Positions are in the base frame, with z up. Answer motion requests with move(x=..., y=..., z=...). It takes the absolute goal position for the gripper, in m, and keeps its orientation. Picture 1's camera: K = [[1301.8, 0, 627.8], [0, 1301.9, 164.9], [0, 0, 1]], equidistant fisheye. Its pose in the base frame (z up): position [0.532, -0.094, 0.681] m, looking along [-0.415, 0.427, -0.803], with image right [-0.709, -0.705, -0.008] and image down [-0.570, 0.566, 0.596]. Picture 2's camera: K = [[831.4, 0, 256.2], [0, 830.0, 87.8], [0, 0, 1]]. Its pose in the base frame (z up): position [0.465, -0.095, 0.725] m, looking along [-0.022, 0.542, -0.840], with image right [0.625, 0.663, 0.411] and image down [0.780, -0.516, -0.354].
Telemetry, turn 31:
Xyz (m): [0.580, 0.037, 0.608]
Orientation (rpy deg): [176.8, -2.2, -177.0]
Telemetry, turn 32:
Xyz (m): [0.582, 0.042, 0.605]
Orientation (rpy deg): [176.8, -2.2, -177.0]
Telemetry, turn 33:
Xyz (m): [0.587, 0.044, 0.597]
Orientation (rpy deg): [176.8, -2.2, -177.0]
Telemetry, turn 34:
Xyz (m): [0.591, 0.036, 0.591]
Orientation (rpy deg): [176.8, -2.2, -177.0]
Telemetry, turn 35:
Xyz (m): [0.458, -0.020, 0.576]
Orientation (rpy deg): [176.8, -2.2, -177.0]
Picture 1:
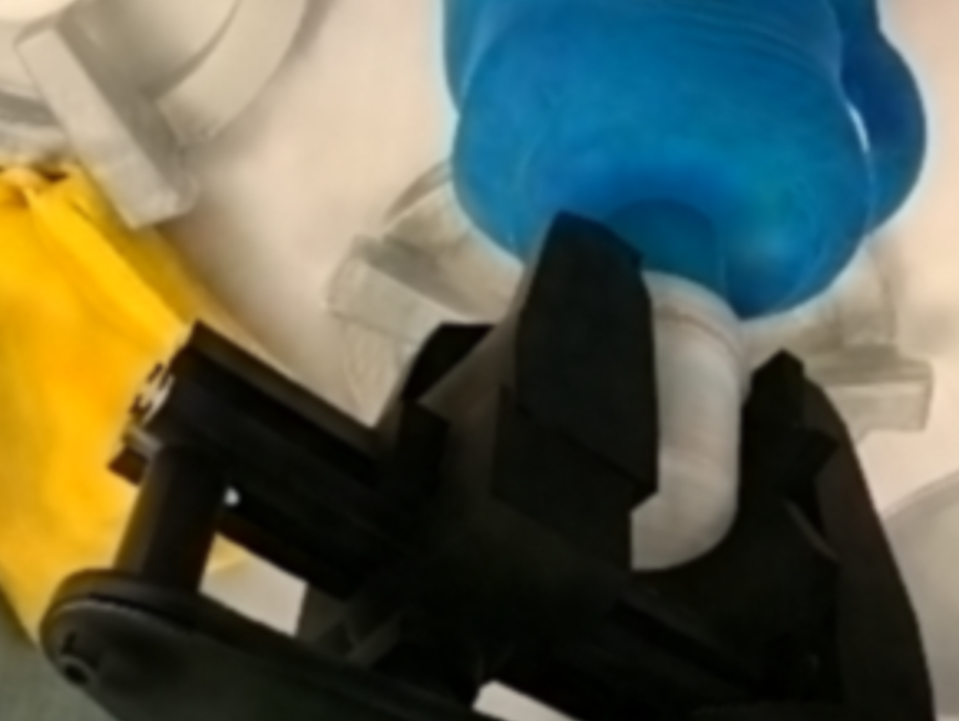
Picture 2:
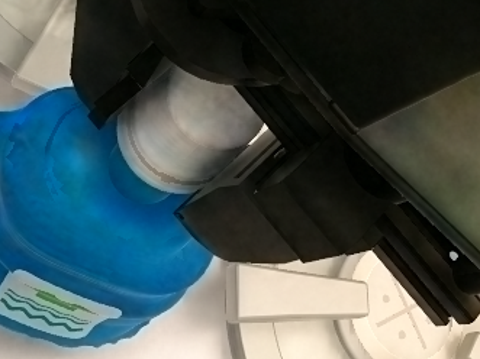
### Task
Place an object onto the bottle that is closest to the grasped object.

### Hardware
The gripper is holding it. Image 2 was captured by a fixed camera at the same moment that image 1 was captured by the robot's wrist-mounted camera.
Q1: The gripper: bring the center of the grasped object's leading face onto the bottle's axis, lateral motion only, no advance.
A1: move(x=0.459, y=-0.024, z=0.576)
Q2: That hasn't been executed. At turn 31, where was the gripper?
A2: [0.580, 0.037, 0.608]
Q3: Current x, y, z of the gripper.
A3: [0.458, -0.020, 0.576]
